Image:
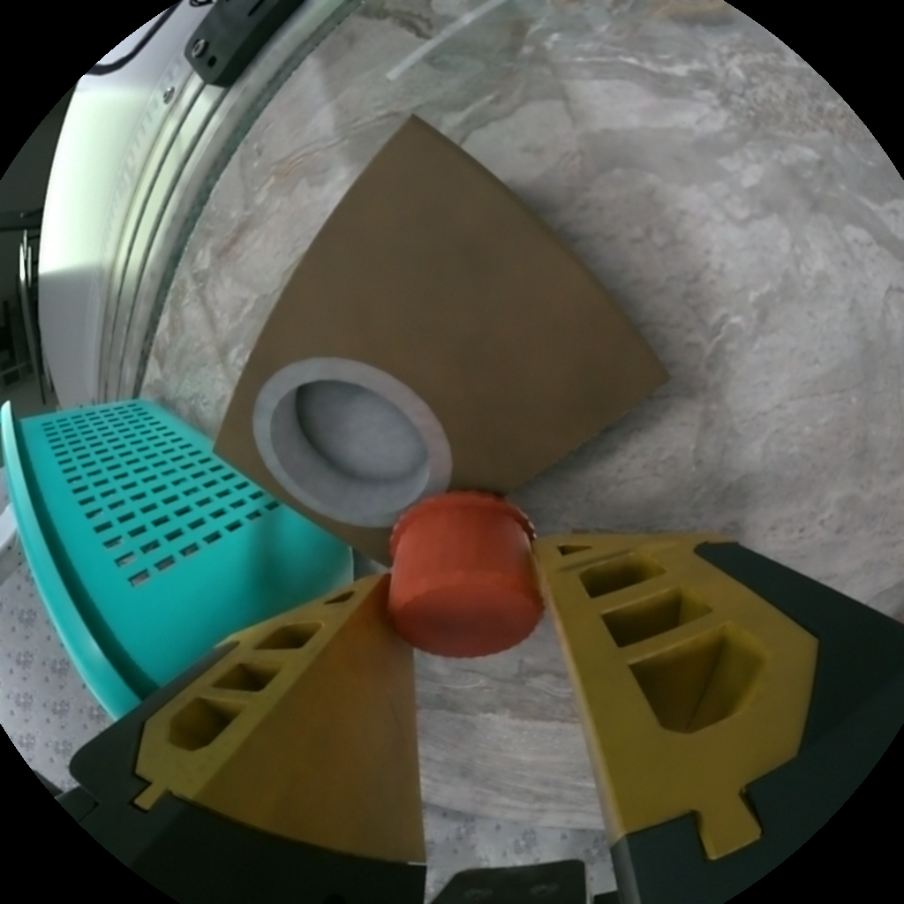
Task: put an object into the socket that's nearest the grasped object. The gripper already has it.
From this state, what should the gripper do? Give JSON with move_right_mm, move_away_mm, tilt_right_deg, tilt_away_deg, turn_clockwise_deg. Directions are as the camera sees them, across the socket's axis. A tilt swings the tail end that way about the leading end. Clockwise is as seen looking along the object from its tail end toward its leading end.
{"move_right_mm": -29.9, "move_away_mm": -13.4, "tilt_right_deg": -5, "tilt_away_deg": 10, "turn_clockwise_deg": 0}
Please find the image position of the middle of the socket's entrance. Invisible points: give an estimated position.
x=345, y=456
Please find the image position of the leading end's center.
x=463, y=548
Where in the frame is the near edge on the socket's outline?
x=353, y=382
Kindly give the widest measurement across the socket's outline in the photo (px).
169
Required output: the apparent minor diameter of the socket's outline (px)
123
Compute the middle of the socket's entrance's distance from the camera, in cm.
7.6 cm
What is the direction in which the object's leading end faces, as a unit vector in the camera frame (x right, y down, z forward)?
[-0.01, -0.51, 0.86]
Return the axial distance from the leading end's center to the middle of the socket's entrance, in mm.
4.3
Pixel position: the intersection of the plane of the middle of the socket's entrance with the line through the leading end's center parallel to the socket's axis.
x=465, y=533
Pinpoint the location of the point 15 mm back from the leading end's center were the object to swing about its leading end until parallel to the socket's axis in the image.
x=456, y=606
